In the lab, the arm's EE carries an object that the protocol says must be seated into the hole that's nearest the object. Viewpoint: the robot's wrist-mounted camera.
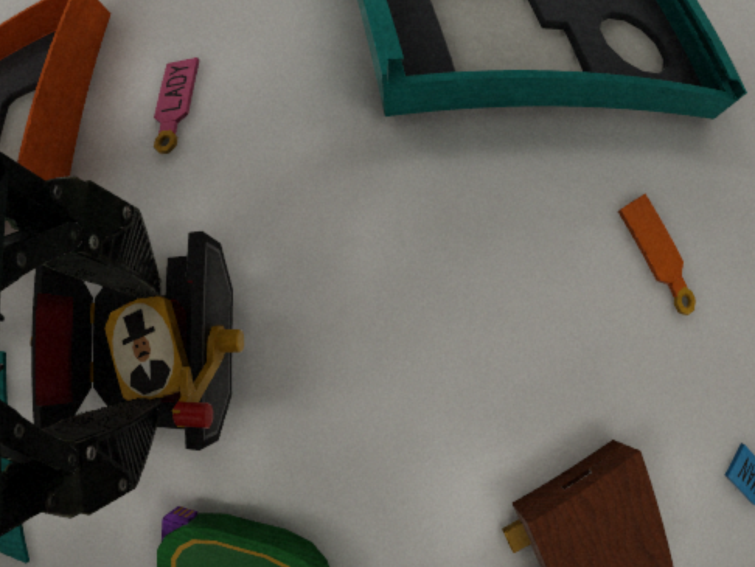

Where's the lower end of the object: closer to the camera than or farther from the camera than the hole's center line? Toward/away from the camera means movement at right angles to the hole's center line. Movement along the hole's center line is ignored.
Closer

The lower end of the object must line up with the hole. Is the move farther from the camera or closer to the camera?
Farther

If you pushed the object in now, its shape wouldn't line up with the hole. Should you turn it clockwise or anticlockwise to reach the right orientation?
Turn it clockwise.

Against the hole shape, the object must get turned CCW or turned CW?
CW

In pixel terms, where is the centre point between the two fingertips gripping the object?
[154, 348]

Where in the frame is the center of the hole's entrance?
[149, 350]

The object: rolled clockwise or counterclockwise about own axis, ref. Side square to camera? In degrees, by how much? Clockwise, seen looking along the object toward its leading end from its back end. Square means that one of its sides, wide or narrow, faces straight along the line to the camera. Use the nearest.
Counterclockwise, 20 degrees

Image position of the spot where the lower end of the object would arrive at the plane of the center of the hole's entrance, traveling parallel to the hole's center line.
[153, 349]

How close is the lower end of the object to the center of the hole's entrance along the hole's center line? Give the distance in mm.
3.5 mm

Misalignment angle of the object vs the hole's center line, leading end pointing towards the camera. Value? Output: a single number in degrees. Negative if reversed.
+1

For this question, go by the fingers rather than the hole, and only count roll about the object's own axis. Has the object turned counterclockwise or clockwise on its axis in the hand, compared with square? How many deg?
Counterclockwise, 20 degrees

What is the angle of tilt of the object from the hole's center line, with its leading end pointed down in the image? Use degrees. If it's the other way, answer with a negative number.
0

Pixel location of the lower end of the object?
[149, 349]

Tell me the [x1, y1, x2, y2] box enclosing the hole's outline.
[117, 298, 185, 402]

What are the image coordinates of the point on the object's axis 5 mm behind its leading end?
[144, 349]
